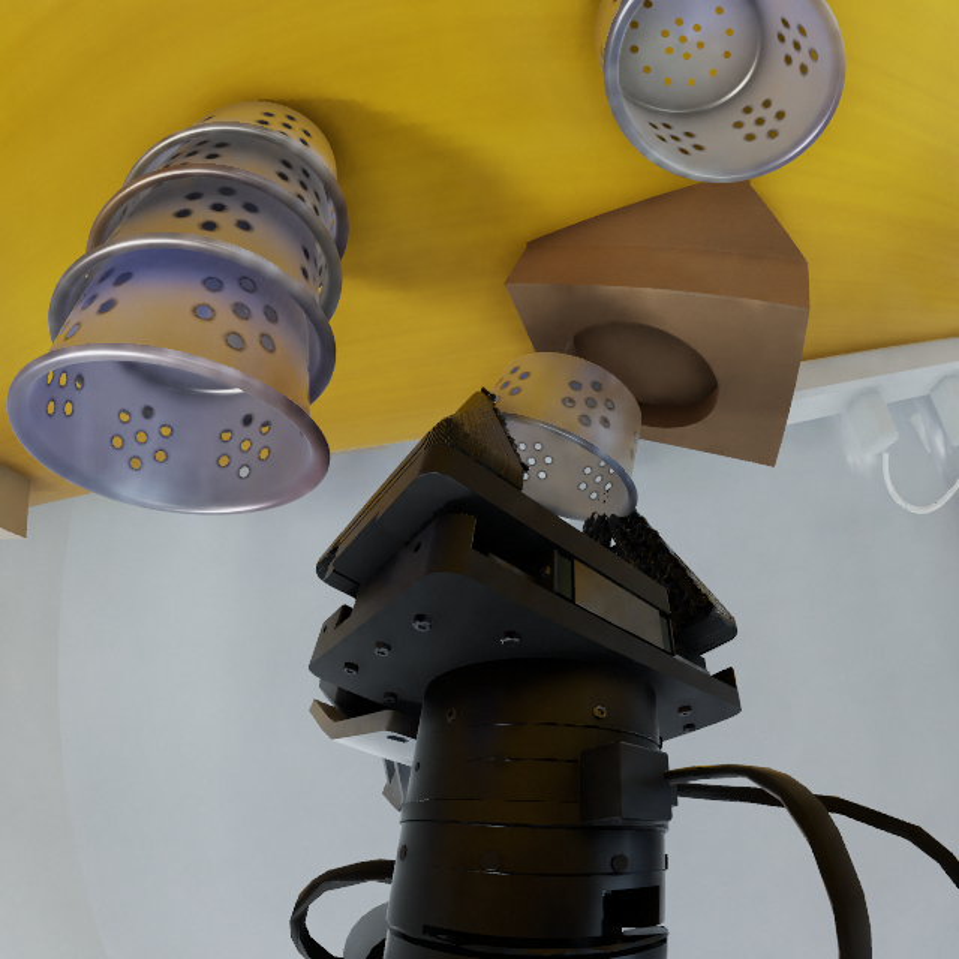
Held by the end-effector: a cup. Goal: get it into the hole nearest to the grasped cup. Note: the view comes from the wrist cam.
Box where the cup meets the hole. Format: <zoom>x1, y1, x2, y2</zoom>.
<zoom>420, 170, 850, 600</zoom>
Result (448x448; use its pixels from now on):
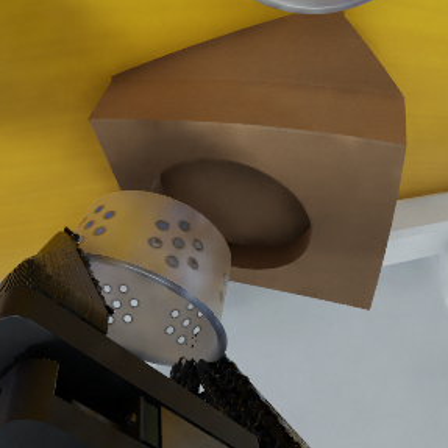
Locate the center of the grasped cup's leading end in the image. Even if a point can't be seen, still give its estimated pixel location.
[158, 240]
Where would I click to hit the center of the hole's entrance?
[229, 219]
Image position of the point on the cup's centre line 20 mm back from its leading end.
[141, 282]
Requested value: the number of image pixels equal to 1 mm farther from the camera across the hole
1.5
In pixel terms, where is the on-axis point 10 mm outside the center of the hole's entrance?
[222, 239]
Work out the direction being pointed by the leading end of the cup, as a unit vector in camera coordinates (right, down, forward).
[0.40, -0.85, 0.34]
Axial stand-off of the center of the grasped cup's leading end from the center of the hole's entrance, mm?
17.3 mm
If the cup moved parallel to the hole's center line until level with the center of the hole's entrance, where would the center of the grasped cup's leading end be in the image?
[172, 207]
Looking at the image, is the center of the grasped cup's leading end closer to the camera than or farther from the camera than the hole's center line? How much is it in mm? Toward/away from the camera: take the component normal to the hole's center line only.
6.4 mm farther
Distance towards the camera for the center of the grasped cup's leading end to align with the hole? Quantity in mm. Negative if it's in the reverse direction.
6.4
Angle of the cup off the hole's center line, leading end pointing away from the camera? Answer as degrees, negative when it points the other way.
1
